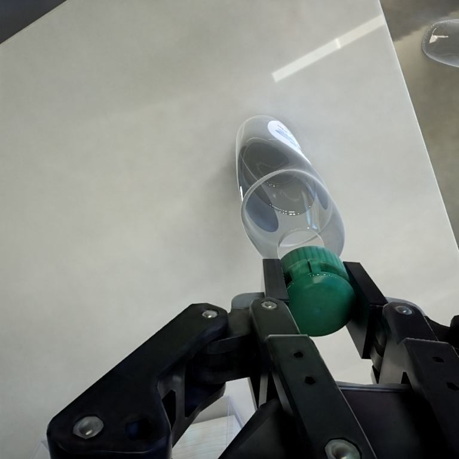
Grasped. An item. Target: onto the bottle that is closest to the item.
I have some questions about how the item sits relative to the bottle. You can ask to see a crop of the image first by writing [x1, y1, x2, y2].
[220, 160, 380, 320]
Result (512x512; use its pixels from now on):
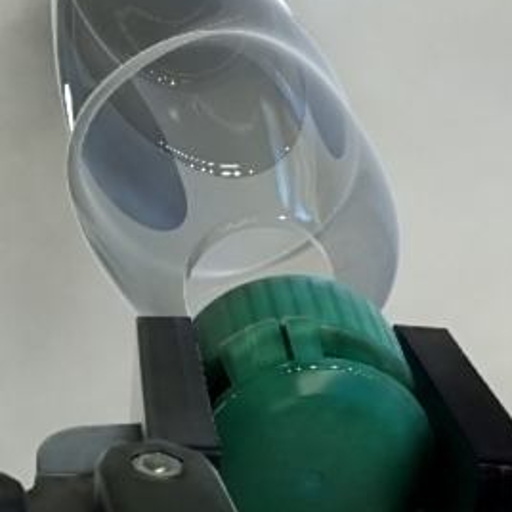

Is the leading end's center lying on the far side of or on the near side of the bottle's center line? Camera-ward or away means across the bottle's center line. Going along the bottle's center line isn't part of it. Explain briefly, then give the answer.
Leading end at (284, 375), bottle at (256, 282)
Gap along the axis ≈ 37.8 mm
Pushed straight on, it lands at (245, 248)
Its miss has a component of 35.8 px to the near side
Scale that way ≈ 5.67 px/mm
Offset = 35.8 / 5.67 = 6.3 mm
=> near side

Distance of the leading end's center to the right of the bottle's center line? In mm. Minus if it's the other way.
-0.1

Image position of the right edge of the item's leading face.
(397, 344)

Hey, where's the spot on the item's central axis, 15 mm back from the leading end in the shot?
(303, 443)

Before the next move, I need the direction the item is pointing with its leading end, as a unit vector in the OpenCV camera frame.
[0.02, -0.42, 0.91]

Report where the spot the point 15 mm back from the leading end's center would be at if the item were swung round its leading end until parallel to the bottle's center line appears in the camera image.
(304, 442)
